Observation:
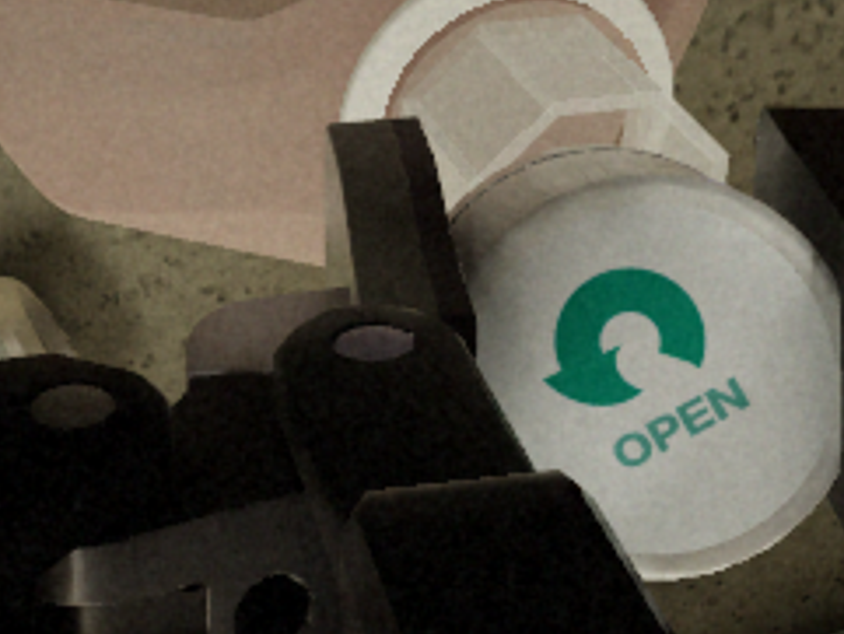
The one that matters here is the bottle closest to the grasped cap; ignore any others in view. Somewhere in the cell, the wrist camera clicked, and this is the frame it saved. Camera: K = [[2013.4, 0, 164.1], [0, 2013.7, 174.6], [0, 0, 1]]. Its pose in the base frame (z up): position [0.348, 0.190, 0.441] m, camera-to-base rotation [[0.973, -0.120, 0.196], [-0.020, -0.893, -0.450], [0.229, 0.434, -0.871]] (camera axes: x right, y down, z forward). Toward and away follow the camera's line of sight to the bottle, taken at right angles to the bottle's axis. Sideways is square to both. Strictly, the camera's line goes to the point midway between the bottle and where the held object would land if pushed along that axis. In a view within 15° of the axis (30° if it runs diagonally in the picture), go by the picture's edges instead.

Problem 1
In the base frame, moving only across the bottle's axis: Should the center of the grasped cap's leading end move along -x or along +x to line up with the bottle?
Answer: +x
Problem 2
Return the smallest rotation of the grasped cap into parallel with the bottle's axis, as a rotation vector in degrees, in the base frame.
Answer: [21, 14, 0]
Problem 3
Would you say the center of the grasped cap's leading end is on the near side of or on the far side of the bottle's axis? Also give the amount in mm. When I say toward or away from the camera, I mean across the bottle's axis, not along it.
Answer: Far side, 1.7 mm
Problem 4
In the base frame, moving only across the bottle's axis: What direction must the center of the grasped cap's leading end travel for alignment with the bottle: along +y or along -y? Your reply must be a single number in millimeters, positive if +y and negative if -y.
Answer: 5.3
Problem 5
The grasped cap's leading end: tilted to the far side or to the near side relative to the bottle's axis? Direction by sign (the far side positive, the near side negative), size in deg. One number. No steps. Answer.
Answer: 25
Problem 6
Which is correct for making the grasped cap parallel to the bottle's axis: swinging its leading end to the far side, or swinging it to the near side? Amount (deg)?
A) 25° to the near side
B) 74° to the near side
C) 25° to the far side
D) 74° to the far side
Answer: A
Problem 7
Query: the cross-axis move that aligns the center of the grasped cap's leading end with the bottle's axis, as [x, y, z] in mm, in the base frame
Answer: [3.9, 5.3, 0.0]
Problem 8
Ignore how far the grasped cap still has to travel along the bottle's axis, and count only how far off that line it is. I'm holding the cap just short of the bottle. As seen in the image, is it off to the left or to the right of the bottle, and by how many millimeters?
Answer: To the left, 6.3 mm
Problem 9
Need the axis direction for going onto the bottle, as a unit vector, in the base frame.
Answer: [0.00, 0.00, -1.00]
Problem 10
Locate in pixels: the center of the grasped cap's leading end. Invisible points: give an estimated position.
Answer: [593, 334]
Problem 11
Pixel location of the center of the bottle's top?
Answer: [596, 221]
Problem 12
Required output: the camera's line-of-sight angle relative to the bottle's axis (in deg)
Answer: 37°
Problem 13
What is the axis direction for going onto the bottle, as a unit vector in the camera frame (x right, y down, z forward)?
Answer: [-0.23, -0.43, 0.87]
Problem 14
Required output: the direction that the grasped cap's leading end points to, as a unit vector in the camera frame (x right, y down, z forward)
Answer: [0.03, -0.10, 0.99]
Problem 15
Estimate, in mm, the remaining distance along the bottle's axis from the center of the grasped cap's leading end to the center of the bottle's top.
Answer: 9.0 mm
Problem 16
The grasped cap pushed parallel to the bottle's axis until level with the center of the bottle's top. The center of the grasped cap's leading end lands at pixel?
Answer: [550, 281]
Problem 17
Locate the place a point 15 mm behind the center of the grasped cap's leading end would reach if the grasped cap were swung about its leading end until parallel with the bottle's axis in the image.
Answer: [675, 433]
